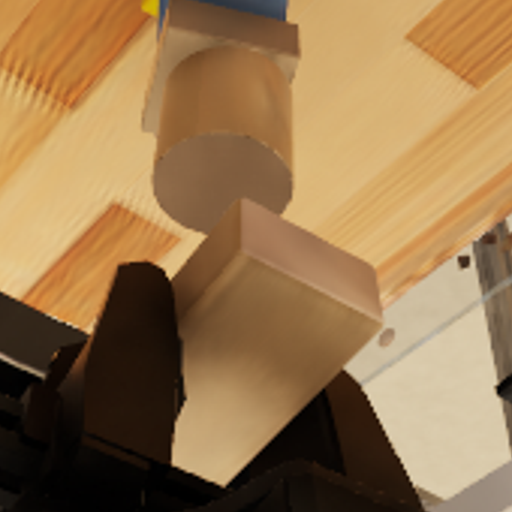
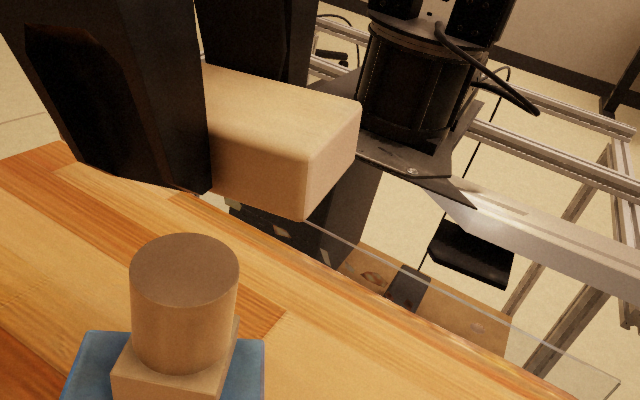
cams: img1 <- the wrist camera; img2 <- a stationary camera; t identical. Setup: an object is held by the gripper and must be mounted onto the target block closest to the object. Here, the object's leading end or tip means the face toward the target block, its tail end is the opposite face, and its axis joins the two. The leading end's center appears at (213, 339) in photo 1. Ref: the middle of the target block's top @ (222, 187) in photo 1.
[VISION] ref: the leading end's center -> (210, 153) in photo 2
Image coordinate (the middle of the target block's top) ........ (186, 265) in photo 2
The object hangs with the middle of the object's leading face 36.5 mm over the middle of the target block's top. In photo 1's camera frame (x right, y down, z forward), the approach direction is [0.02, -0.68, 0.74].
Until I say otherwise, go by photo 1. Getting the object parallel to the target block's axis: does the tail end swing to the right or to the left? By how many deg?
left, 1°
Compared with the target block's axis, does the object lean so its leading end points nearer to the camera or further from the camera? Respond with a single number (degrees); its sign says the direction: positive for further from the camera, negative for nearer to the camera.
+7
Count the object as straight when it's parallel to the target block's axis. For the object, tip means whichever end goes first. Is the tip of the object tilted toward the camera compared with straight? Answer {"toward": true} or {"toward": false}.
{"toward": false}
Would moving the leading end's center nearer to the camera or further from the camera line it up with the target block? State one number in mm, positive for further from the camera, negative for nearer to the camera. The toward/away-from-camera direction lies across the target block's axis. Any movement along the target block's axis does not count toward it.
-4
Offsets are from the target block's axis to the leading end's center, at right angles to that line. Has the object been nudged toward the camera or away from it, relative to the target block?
Away from it
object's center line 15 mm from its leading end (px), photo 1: (211, 401)
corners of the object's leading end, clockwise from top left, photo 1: (239, 190), (379, 264), (191, 461), (63, 406)
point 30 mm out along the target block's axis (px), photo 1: (216, 298)
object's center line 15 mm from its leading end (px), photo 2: (206, 91)
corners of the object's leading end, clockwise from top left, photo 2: (57, 142), (147, 102), (355, 162), (302, 228)
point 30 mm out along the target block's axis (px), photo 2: (192, 174)
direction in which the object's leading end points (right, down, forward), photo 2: [-0.09, 0.82, 0.56]
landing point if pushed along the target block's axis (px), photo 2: (200, 267)
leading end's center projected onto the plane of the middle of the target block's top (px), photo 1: (220, 201)
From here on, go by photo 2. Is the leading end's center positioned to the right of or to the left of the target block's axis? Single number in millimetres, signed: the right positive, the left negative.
+4
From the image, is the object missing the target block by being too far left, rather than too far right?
No
